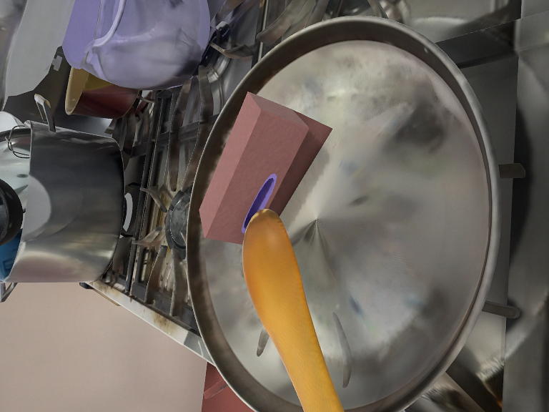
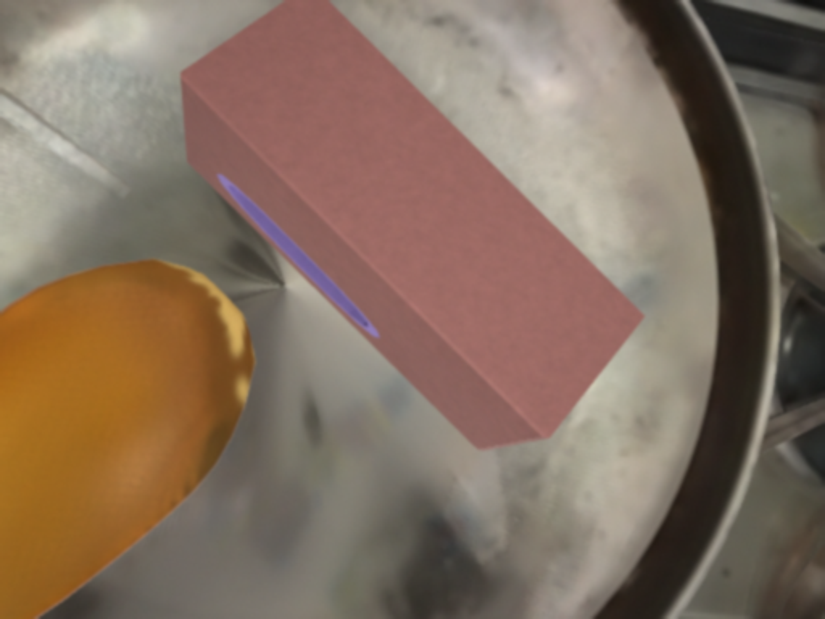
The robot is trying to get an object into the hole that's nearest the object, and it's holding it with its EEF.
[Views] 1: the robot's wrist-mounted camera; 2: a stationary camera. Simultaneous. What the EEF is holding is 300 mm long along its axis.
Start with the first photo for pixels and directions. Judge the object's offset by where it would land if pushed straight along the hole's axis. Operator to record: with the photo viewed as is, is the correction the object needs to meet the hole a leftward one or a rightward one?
Rightward

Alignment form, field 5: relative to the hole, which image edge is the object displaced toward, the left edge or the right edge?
Left edge

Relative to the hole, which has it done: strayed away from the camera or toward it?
toward

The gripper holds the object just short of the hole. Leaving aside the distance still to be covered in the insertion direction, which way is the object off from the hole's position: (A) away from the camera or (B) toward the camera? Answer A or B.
B

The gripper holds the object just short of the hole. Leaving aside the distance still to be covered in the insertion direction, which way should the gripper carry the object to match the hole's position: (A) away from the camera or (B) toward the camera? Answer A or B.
A
